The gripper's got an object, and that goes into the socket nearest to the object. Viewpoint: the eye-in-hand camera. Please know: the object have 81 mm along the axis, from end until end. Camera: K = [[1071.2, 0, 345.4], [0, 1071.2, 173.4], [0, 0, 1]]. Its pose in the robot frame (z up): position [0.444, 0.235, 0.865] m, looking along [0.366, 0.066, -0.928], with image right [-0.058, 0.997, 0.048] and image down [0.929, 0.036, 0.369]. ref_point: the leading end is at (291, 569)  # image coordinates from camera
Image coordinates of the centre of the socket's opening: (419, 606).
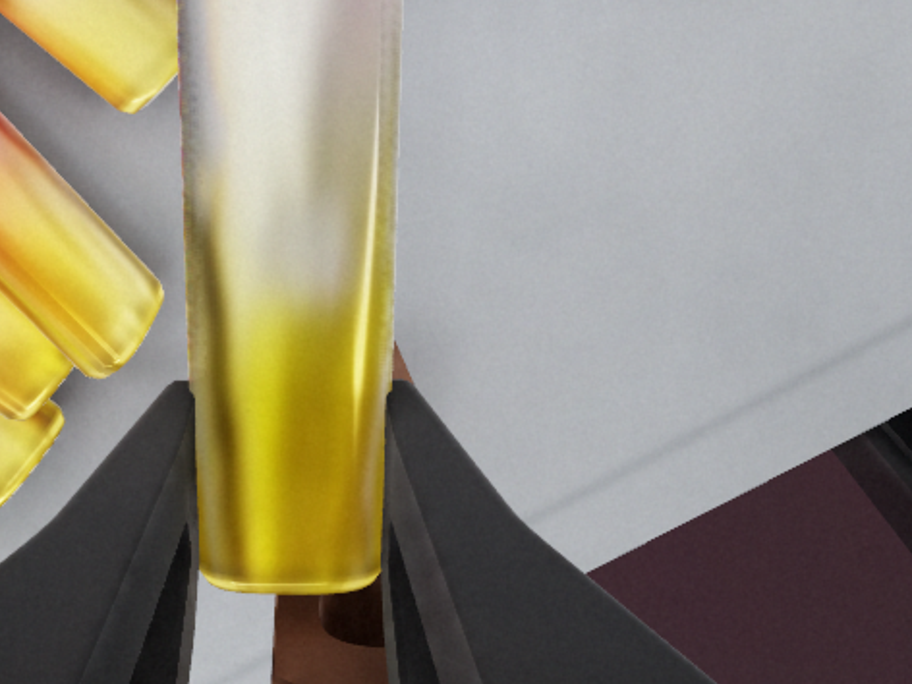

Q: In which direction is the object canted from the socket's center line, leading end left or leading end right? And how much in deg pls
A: 0°

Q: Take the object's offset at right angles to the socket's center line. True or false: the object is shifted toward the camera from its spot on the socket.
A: True

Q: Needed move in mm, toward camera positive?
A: -0.7 mm

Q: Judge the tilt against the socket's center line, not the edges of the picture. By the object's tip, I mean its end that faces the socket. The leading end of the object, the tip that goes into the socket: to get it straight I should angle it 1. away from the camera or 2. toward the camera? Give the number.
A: 1

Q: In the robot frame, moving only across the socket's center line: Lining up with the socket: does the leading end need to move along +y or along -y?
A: +y

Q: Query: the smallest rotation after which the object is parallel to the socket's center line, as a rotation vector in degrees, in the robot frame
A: [0, 4, 0]

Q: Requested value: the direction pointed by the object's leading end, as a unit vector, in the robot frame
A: [1.00, 0.04, 0.07]

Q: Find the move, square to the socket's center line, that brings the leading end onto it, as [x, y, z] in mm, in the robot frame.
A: [-0.7, 14.5, 0.3]
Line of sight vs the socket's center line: 47°
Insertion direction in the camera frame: [-0.01, 0.93, 0.37]
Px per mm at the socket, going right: 8.9
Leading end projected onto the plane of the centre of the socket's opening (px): (291, 608)
